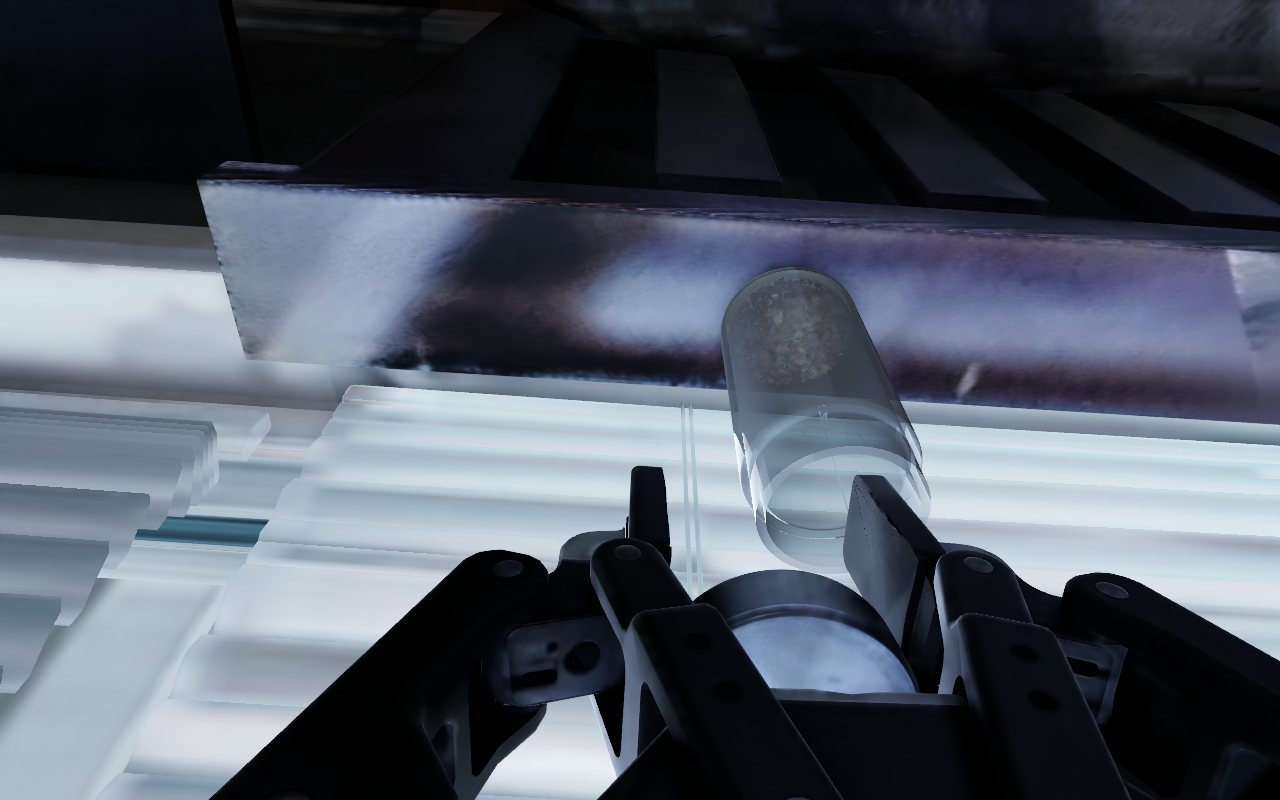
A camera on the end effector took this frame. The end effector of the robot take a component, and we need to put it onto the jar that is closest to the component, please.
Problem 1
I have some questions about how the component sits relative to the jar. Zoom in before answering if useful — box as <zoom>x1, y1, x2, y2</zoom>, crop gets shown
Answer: <zoom>490, 270, 1020, 800</zoom>
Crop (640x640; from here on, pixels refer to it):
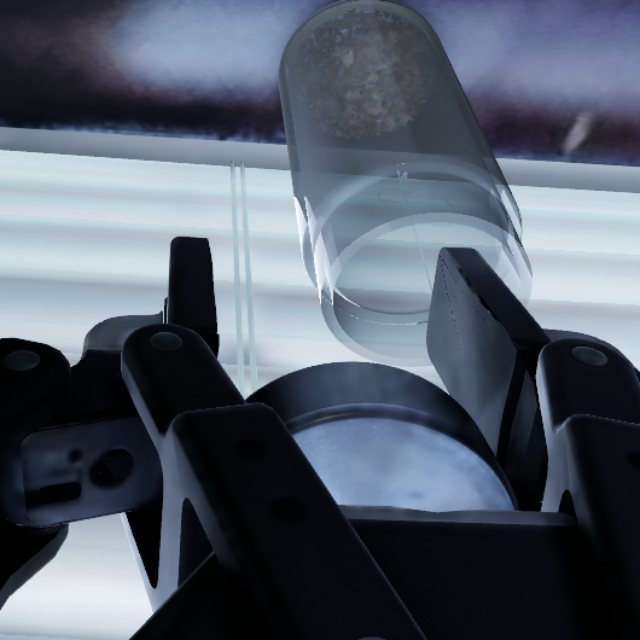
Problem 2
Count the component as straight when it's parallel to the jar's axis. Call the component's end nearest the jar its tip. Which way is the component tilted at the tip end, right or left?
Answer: Left
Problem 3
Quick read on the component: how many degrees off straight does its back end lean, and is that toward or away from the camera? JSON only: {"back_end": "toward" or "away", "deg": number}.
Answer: {"back_end": "toward", "deg": 19}
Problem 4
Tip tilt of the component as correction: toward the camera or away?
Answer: As correction, the tip should be tilted 19° toward the camera.
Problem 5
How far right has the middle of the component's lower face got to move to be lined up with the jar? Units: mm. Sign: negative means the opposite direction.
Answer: 19.8
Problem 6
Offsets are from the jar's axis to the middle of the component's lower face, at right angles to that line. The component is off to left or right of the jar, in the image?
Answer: Left
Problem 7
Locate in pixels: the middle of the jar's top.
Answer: (425,295)
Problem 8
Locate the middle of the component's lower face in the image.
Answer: (344,494)
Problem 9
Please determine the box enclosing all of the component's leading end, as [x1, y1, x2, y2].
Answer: [196, 360, 493, 618]
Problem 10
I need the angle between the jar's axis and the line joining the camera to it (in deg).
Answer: 45
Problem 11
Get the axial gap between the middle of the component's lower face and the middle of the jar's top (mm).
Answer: 40.0
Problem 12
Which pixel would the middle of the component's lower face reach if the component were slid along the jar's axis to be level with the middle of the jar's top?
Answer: (317,307)
